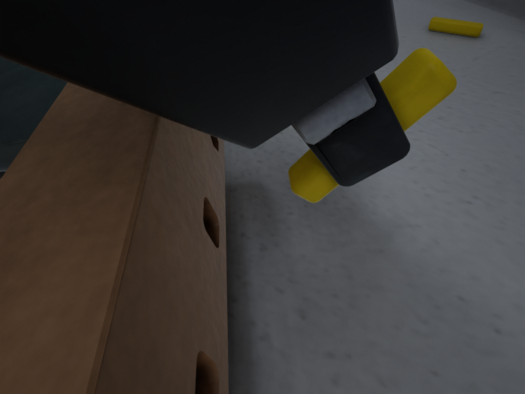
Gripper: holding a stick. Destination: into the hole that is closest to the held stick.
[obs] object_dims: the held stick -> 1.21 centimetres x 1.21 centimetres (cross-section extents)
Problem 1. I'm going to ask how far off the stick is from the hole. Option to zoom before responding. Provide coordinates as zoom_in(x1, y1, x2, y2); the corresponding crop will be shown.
zoom_in(190, 110, 400, 320)
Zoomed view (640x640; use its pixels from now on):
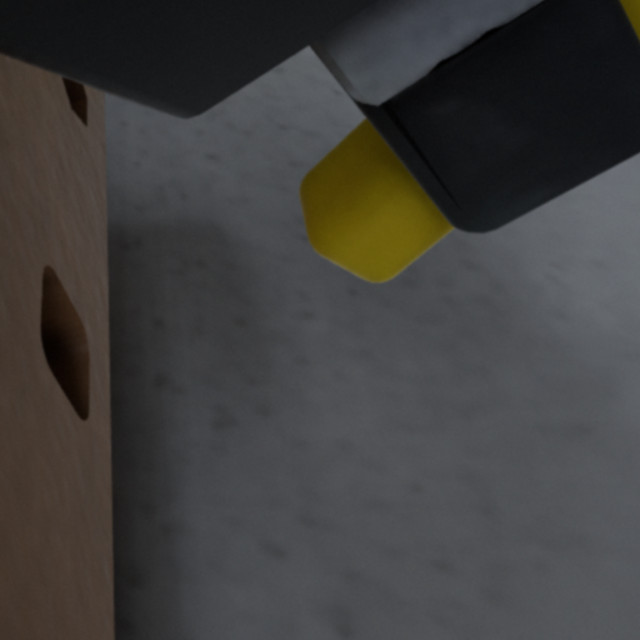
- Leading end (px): (332, 240)
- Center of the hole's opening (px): (66, 342)
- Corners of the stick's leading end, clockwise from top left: (287, 184), (359, 227), (378, 298), (301, 255)
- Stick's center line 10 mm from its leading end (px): (398, 182)
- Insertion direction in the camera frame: [-0.96, 0.24, 0.12]
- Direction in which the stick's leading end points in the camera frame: [-0.63, 0.59, 0.51]
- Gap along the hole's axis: 30.6 mm
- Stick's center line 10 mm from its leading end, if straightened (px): (423, 217)
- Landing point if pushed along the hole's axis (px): (66, 307)

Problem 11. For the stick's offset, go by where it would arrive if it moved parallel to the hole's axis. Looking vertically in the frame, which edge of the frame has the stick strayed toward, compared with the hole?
The top edge

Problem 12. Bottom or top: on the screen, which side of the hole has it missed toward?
top

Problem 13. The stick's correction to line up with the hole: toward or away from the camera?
Toward

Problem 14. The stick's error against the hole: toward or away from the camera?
Away

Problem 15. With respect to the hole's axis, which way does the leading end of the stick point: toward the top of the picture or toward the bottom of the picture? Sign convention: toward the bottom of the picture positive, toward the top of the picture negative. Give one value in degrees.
+24

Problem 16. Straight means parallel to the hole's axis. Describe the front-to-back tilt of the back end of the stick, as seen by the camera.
Leaning toward the camera

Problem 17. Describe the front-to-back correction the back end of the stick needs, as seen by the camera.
Leaning away from the camera
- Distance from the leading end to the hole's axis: 5.1 mm
